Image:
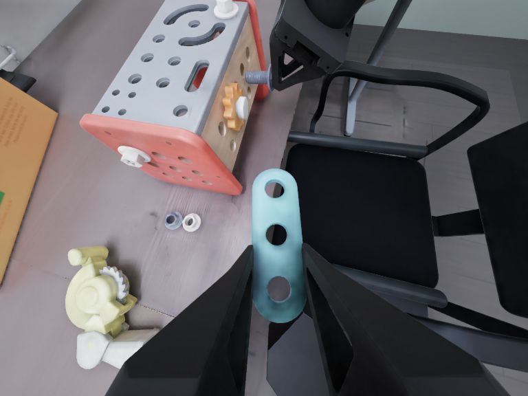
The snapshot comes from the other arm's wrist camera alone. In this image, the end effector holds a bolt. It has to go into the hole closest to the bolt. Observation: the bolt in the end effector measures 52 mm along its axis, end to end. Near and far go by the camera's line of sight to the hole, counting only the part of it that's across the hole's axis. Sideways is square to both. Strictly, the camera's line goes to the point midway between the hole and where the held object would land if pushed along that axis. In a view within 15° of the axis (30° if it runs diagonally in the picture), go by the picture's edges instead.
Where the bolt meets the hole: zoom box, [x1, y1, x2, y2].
[200, 20, 300, 120]
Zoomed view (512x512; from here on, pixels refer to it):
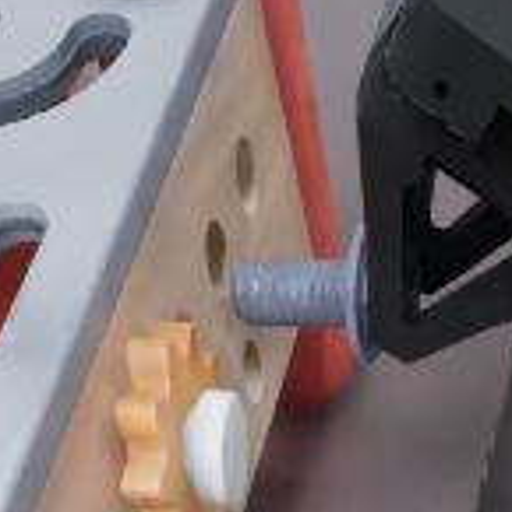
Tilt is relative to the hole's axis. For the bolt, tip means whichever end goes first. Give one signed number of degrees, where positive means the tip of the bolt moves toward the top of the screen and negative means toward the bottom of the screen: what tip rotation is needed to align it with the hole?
-3
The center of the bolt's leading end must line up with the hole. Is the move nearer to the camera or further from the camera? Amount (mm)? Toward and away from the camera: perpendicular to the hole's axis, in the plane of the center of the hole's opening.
Unclear from this view: probably between 8.0 mm nearer and 4.0 mm further. I'd look again from closer, or from another side.
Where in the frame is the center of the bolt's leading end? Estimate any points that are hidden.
(240, 291)
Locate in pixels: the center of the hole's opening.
(218, 259)
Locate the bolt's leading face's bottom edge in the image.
(242, 321)
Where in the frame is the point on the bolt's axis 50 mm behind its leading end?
(403, 292)
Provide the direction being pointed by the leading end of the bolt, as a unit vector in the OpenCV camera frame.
[-0.94, -0.21, 0.28]
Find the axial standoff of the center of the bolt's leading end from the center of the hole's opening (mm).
3.3 mm
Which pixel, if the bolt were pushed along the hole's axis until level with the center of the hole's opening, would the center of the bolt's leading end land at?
(229, 292)
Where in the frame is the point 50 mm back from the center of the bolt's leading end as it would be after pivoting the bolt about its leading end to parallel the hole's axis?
(406, 280)
